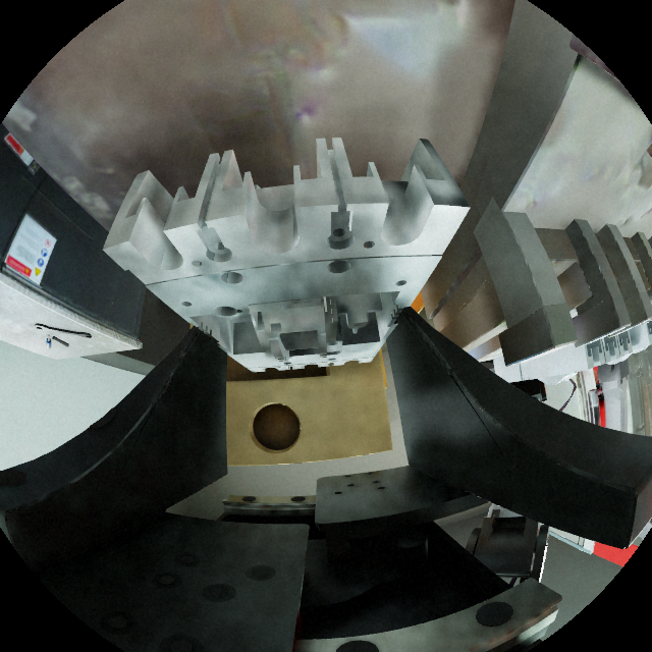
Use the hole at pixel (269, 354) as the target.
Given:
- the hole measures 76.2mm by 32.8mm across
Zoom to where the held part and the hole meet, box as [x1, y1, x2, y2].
[110, 100, 460, 450]
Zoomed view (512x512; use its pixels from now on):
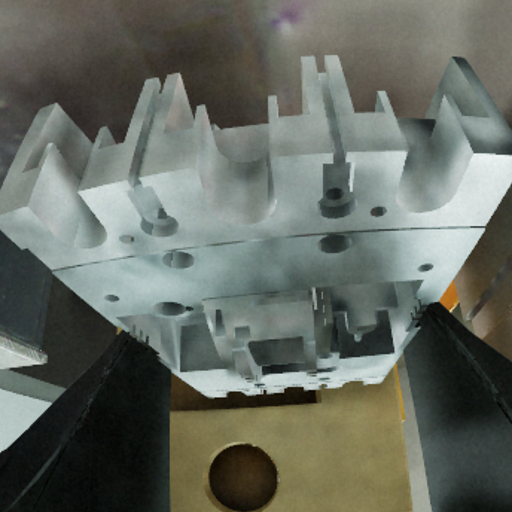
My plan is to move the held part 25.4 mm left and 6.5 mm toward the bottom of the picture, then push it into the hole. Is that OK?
No. Tilt the held part's rear end 7° right, pivoting on its leading end. Then make that move, and push it straight in.
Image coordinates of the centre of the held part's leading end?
(291, 356)
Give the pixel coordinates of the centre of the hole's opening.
(233, 372)
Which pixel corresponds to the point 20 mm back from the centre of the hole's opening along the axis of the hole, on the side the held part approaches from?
(229, 360)
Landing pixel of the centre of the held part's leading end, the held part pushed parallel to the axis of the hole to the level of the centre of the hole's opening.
(290, 360)
